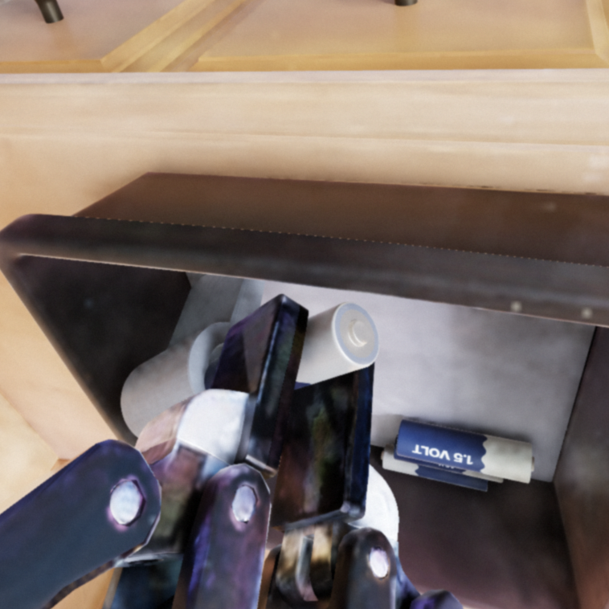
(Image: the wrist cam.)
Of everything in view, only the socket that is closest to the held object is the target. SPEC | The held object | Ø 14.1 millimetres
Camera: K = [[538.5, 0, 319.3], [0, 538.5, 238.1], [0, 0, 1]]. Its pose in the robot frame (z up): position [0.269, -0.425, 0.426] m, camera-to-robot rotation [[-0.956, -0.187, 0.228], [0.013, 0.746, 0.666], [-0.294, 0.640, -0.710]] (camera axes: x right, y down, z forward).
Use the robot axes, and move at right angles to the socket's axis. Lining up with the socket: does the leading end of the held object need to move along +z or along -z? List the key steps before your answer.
Move down in the image ≈ -2.8 mm, along [-0.58, 0.57, 0.58]
Move farther from the camera ≈ 4.1 mm, along [-0.41, 0.40, -0.82]
z: -2.8 × 0.58 + 4.1 × -0.82 = -5.0 mm
Final answer: -z
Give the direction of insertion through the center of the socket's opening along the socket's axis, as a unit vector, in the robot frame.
[0.70, 0.72, 0.00]
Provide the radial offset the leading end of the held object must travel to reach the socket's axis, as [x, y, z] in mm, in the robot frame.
[-0.1, 0.1, -5.0]
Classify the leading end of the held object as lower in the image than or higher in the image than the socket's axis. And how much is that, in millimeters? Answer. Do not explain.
Lower, 2.8 mm
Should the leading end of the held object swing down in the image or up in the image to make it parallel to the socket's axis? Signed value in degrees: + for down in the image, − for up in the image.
1
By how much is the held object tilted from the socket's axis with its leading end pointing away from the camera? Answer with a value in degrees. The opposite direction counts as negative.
0
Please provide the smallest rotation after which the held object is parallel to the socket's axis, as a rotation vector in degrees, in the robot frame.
[1, 0, 1]
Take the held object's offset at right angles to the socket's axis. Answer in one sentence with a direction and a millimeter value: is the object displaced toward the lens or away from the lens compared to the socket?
It is displaced 4.1 mm toward the lens.
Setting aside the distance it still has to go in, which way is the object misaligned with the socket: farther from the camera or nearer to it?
Nearer
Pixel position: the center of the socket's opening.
x=232, y=369
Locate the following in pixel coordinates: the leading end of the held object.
x=226, y=383
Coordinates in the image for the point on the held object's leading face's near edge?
x=205, y=392
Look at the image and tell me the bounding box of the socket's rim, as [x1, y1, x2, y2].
[208, 342, 254, 396]
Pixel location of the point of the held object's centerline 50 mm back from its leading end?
x=360, y=332
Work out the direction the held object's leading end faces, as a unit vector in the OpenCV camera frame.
[-0.67, 0.38, 0.64]
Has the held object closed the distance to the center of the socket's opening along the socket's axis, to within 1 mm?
Yes
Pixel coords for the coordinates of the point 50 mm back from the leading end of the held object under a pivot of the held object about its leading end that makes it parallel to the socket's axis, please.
x=357, y=326
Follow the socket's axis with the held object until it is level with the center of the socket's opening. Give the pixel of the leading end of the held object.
x=224, y=383
